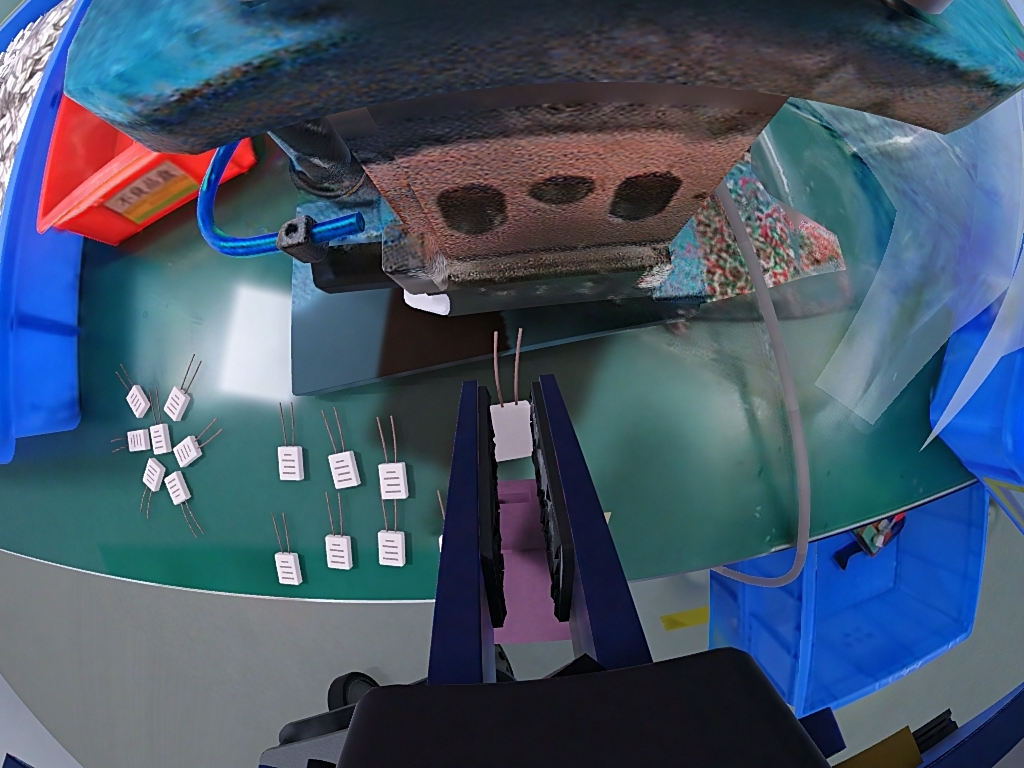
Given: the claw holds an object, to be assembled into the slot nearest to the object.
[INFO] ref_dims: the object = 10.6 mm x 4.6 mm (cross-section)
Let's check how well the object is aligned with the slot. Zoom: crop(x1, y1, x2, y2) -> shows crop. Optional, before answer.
crop(420, 270, 720, 570)
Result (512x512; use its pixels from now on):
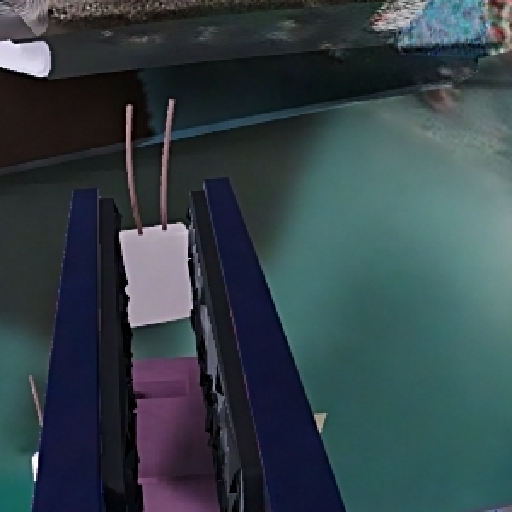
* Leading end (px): (159, 316)
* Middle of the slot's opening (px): (155, 389)
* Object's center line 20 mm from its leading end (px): (149, 197)
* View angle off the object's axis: 61°
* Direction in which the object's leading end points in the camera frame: [0.07, 0.93, 0.35]
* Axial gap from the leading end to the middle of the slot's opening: 17 mm
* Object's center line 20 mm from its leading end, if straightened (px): (148, 196)
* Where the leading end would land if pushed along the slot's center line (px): (167, 403)
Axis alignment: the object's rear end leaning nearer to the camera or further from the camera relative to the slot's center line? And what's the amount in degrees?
1° nearer
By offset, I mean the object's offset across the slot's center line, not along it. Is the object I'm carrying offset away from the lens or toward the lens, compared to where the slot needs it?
It's offset toward the lens.
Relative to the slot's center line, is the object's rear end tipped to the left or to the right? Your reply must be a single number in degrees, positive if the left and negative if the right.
-1
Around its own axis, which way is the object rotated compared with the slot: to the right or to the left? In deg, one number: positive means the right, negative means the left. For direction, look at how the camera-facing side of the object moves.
+13
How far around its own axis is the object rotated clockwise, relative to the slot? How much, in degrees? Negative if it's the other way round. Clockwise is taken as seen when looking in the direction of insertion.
-13
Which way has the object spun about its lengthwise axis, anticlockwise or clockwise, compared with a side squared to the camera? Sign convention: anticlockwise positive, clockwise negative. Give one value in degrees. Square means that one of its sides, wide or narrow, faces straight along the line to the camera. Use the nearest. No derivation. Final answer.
+10
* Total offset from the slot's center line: 5 mm
